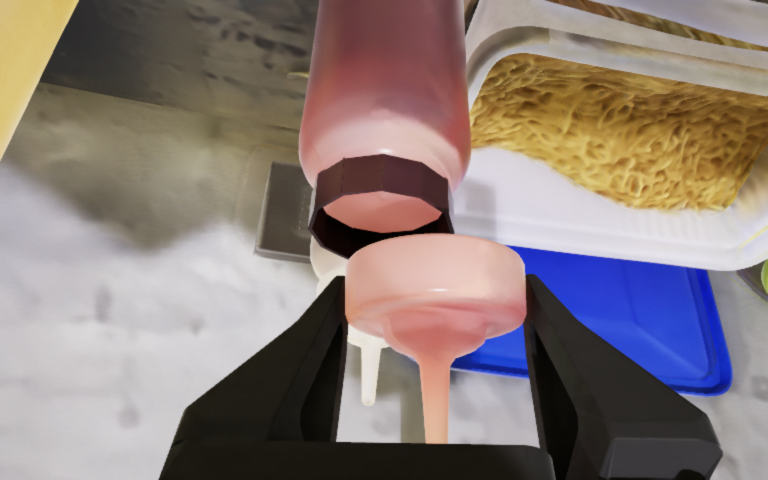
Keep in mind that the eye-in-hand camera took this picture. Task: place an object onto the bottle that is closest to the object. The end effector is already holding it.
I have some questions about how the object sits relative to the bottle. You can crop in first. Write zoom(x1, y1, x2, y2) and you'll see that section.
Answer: zoom(170, 20, 630, 480)
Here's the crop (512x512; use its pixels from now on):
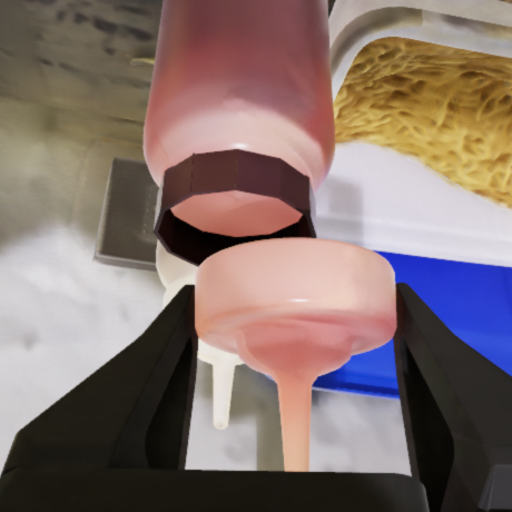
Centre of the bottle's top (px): (235, 235)
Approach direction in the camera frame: [0.03, -0.86, 0.51]
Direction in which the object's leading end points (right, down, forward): [0.02, -0.92, 0.38]
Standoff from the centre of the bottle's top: 21 mm
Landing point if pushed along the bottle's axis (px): (292, 211)
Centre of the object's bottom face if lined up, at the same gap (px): (232, 297)
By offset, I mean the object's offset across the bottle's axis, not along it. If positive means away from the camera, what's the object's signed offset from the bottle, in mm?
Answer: -14 mm
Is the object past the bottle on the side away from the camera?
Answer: No
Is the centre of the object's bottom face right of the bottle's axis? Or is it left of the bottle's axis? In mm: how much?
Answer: Right, 17 mm
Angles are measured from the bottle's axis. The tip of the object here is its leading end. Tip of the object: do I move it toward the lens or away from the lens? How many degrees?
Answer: Away from the lens, 8°
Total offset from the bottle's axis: 22 mm
